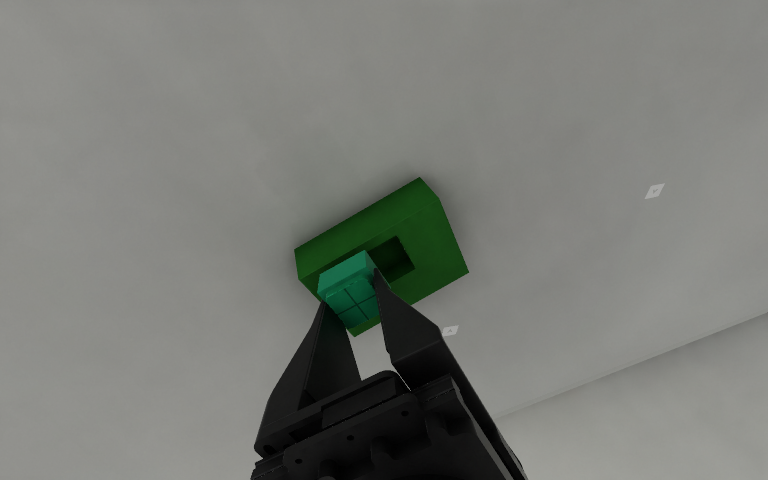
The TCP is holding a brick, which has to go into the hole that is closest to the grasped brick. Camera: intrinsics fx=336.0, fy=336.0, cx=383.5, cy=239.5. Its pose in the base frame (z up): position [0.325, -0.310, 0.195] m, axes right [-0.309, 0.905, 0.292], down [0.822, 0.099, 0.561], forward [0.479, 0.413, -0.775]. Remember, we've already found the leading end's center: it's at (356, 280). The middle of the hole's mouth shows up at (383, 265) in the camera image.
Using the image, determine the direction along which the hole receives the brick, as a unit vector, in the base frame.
[0.00, 0.00, -1.00]

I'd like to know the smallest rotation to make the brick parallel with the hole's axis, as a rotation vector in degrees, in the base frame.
[-14, 5, 0]

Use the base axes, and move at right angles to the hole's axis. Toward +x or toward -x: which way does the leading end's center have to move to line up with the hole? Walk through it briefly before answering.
Move to the right ≈ 20.0 mm, along [-0.56, 0.83, 0.00]
Move away from the viewer ≈ 7.7 mm, along [0.83, 0.56, 0.00]
x: 20.0 × -0.56 + 7.7 × 0.83 = -4.8 mm
=> -x

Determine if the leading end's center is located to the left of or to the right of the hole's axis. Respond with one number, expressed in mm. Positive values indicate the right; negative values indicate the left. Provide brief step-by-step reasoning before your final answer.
Leading end at (356, 280), hole at (383, 265)
Gap along the axis ≈ 11.1 mm
Pushed straight in, it lands at (352, 269)
Its miss has a component of 30.8 px to the left
Scale that way ≈ 1.54 px/mm
Offset = 30.8 / 1.54 = 20.0 mm
=> -20.0

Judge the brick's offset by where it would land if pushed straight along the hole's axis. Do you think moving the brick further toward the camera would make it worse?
Yes

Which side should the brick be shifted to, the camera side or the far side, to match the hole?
The far side, 7.7 mm.

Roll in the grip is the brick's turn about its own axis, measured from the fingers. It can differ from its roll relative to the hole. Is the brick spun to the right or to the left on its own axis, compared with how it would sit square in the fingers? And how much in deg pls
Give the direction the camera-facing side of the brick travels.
1 degree left

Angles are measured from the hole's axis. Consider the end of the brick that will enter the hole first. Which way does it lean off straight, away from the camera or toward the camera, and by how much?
Away from the camera, 12°

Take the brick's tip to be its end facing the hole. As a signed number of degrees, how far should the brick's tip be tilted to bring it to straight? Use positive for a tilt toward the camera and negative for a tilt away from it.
+12°

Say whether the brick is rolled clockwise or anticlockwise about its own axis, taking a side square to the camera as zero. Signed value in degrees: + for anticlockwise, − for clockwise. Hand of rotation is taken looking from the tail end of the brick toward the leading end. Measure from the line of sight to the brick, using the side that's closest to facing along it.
30

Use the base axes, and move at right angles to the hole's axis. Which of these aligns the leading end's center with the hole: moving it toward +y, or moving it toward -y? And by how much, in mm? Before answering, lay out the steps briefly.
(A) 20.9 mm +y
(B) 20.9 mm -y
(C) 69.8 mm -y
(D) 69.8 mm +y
Move to the right ≈ 20.0 mm, along [-0.56, 0.83, 0.00]
Move away from the viewer ≈ 7.7 mm, along [0.83, 0.56, 0.00]
y: 20.0 × 0.83 + 7.7 × 0.56 = 20.9 mm
=> A

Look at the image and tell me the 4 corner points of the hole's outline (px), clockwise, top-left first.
(348, 262), (396, 234), (415, 268), (372, 293)

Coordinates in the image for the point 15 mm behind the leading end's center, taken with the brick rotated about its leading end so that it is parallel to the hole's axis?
(361, 297)
